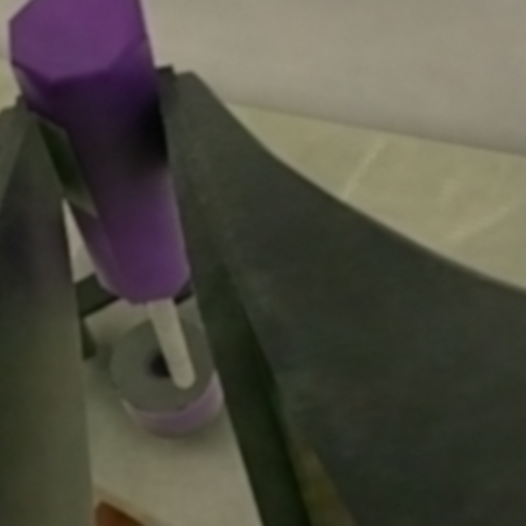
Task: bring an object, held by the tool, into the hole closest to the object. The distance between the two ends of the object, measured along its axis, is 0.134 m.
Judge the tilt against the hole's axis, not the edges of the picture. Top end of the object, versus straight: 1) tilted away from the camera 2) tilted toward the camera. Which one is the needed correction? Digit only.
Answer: 1

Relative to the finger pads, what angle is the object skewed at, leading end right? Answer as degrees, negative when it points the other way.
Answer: 0

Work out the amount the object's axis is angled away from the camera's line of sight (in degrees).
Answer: 19

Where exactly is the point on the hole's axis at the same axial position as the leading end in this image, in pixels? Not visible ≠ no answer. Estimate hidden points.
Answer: (157, 351)

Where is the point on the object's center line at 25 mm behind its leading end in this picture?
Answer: (174, 348)

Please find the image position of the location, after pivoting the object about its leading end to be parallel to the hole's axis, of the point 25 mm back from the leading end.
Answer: (172, 344)

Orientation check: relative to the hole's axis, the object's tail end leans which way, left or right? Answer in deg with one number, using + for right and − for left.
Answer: 0

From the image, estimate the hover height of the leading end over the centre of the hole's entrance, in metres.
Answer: 0.008

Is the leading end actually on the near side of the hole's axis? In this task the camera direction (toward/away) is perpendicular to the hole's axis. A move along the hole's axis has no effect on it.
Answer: Yes

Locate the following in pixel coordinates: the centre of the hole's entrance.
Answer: (162, 363)

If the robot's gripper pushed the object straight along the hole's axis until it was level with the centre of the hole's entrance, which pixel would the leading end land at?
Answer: (189, 394)

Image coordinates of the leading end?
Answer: (185, 382)

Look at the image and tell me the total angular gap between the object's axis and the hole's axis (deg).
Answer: 3
